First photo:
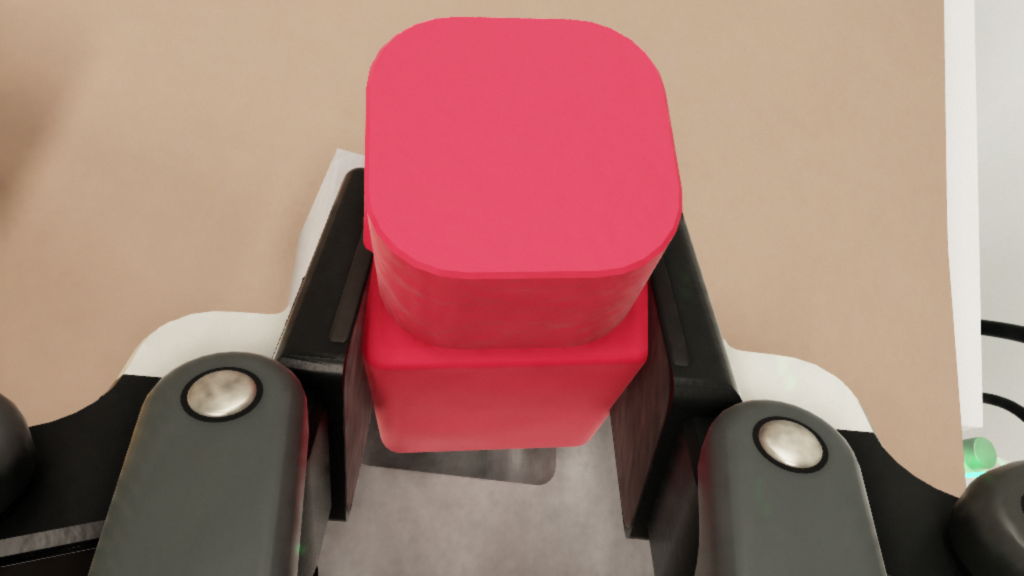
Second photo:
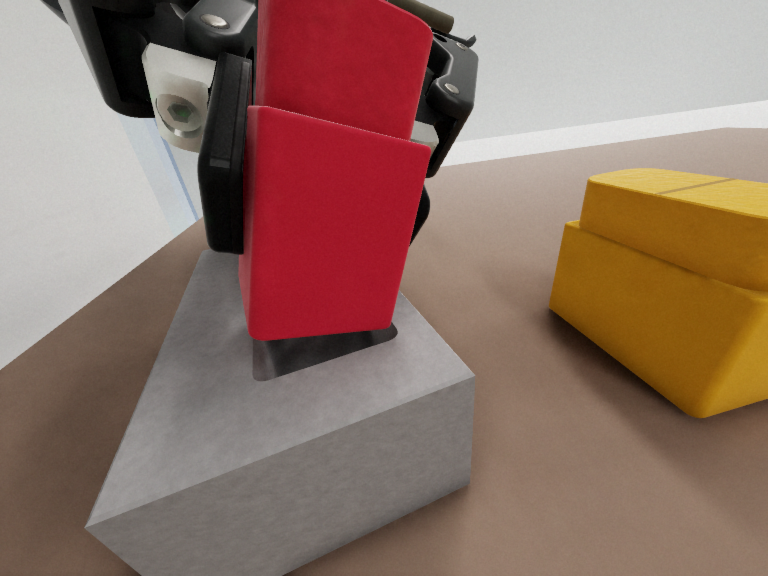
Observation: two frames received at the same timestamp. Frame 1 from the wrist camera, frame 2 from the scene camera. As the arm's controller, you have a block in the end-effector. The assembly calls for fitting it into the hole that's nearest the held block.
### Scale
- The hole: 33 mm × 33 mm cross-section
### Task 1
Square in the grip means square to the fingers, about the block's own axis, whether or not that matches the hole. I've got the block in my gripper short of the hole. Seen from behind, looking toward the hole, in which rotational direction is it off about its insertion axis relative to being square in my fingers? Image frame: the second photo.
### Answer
Counter-clockwise
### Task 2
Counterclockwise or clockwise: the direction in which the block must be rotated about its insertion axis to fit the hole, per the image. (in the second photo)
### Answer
clockwise
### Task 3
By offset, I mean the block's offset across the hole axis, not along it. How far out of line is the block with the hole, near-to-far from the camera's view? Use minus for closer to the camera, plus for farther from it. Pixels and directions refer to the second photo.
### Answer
-1.5 mm
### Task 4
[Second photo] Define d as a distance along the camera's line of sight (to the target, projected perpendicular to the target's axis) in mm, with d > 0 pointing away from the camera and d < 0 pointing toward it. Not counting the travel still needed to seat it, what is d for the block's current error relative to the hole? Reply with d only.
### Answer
-1.5
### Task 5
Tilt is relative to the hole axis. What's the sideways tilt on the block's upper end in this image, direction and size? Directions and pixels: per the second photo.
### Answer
Right, 18°
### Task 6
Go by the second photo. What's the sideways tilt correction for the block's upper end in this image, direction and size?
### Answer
Left, 18°
